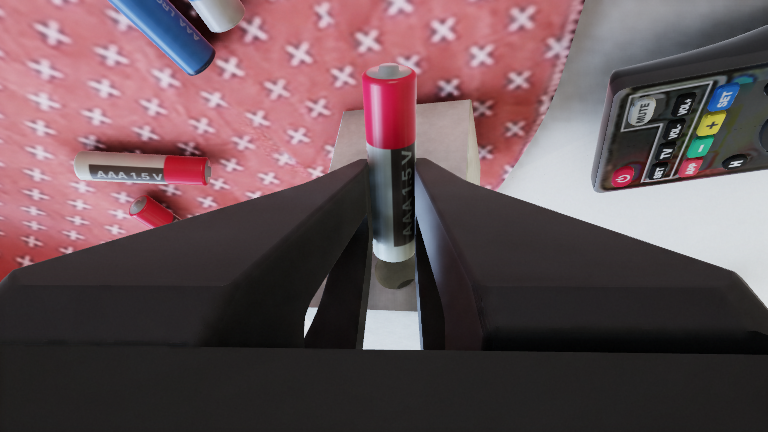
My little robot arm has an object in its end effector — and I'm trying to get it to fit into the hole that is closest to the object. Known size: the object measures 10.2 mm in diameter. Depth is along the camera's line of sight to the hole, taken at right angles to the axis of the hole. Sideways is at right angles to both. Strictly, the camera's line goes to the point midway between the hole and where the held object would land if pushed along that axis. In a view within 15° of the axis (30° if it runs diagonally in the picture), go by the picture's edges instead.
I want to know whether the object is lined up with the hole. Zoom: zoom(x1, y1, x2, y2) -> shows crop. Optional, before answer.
zoom(260, 120, 500, 360)
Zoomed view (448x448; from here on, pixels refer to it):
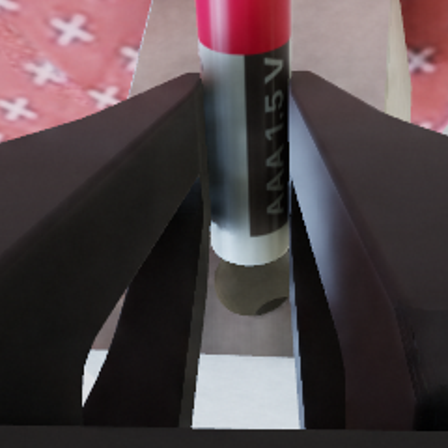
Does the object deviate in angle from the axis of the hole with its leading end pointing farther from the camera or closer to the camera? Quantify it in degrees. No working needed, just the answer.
Closer, 16 degrees
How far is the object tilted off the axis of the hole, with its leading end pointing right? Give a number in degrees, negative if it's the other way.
-19
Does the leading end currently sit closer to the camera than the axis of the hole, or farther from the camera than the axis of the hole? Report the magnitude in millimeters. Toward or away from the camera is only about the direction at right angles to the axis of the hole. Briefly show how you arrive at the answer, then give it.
Leading end at (251, 242), hole at (254, 276)
Gap along the axis ≈ 4.5 mm
Pushed straight in, it lands at (259, 258)
Its miss has a component of 14.0 px farther from the camera
Scale that way ≈ 6.54 px/mm
Offset = 14.0 / 6.54 = 2.1 mm
Final answer: Farther, 2.1 mm
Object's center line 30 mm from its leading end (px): (244, 30)
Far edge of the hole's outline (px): (238, 244)
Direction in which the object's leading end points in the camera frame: [0.04, 0.82, 0.58]
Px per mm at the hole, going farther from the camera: 6.6
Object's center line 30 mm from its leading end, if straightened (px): (180, 103)
